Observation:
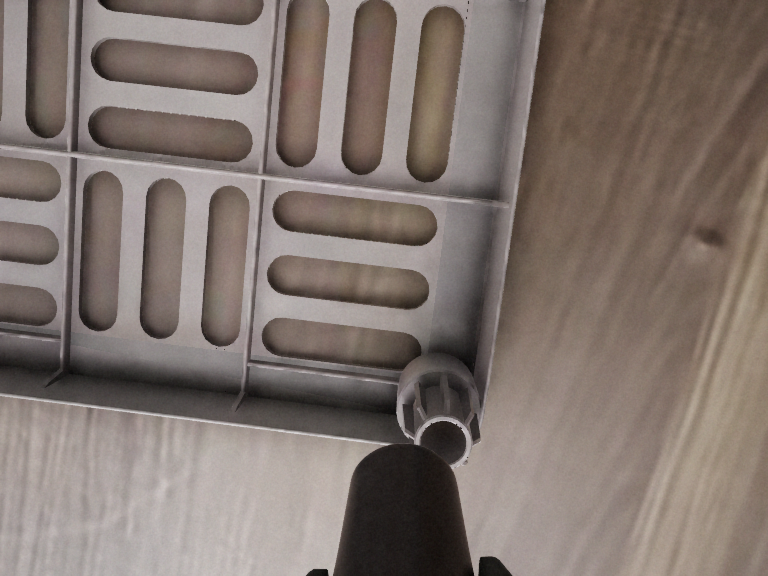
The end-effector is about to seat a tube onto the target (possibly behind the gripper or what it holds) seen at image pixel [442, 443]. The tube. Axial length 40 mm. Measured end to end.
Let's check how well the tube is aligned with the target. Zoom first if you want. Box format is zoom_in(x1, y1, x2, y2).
zoom_in(300, 286, 590, 576)
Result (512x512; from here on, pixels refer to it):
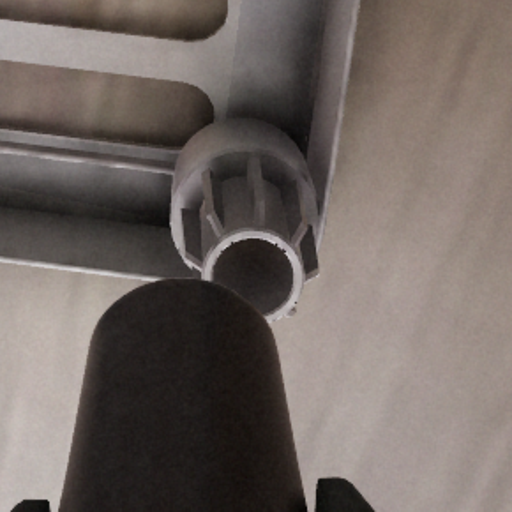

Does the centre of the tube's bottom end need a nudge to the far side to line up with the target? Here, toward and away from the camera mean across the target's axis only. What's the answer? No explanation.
No

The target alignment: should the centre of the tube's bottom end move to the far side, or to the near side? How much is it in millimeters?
0.7 mm to the near side

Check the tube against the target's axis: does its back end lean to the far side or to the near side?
Far side

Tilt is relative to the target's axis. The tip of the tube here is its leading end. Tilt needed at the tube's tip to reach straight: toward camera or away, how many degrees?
Away, 12.8°

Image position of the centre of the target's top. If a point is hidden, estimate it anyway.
(252, 277)

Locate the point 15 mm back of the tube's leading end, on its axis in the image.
(182, 443)

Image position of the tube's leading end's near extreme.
(176, 271)

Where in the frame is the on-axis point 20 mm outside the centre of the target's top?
(262, 345)

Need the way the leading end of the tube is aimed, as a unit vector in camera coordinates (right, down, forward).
[0.03, -0.36, 0.93]

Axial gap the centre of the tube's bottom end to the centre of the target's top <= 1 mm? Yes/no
No

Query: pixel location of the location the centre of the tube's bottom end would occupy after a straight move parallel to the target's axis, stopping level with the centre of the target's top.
(183, 285)
